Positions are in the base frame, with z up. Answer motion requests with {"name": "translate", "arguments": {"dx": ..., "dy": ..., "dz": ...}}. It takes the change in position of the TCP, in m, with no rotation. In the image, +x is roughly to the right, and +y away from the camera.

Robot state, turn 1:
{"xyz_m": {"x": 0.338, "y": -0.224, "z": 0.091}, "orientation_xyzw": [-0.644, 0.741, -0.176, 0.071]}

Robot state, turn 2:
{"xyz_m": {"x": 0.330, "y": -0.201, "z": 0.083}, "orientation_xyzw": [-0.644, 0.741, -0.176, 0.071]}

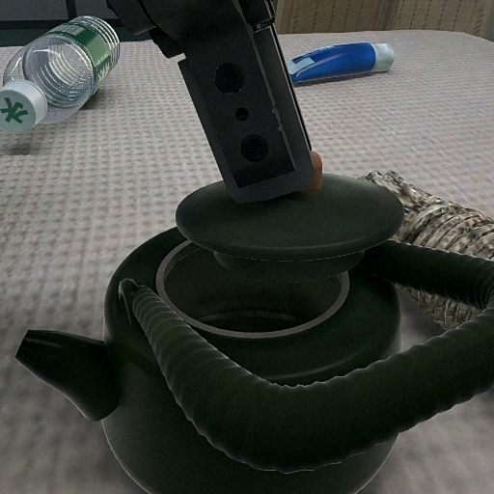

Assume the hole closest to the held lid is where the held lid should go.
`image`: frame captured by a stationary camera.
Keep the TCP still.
{"name": "translate", "arguments": {"dx": 0.000, "dy": 0.000, "dz": 0.000}}
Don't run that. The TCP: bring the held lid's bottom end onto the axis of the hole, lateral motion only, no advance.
{"name": "translate", "arguments": {"dx": -0.010, "dy": 0.003, "dz": 0.000}}
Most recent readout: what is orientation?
[-0.644, 0.741, -0.176, 0.071]
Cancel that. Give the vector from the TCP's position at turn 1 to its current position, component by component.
{"x": -0.008, "y": 0.023, "z": -0.008}
